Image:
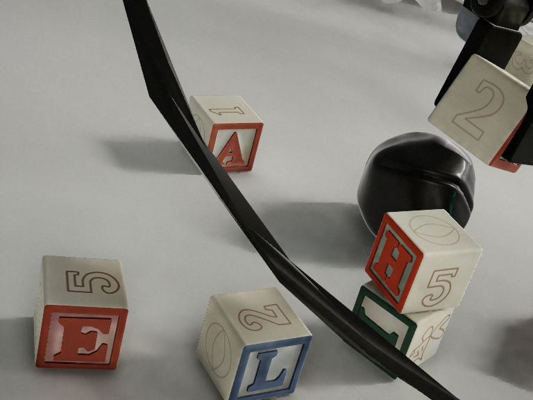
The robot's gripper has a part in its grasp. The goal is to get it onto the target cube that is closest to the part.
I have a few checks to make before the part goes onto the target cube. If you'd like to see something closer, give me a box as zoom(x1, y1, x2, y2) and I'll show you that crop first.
zoom(203, 10, 533, 340)
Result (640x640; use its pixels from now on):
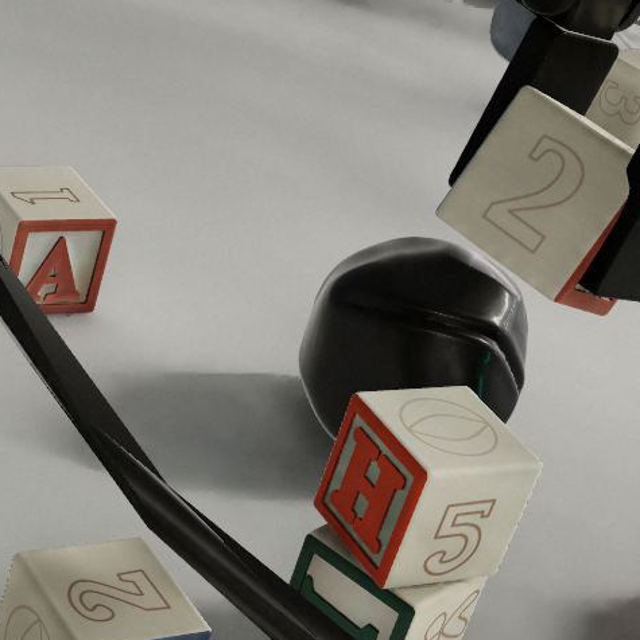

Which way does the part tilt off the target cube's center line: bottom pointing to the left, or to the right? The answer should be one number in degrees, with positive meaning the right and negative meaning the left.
-14
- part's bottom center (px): [519, 267]
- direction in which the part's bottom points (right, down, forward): [-0.52, 0.81, 0.26]
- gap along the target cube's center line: 40 mm
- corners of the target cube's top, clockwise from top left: [350, 389], [468, 382], [548, 463], [427, 474]
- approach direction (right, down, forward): [-0.23, 0.83, 0.50]

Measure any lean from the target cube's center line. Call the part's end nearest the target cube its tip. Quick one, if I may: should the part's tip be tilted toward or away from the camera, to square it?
Away
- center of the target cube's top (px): [448, 426]
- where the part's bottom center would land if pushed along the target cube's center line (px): [454, 431]

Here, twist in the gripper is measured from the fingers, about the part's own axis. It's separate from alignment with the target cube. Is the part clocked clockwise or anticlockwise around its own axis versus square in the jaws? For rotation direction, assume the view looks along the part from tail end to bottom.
anticlockwise

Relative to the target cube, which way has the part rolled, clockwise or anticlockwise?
anticlockwise

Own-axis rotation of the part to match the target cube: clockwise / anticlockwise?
clockwise

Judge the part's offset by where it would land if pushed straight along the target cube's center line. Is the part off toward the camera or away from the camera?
toward the camera

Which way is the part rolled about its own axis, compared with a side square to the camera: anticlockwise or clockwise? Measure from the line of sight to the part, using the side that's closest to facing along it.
clockwise
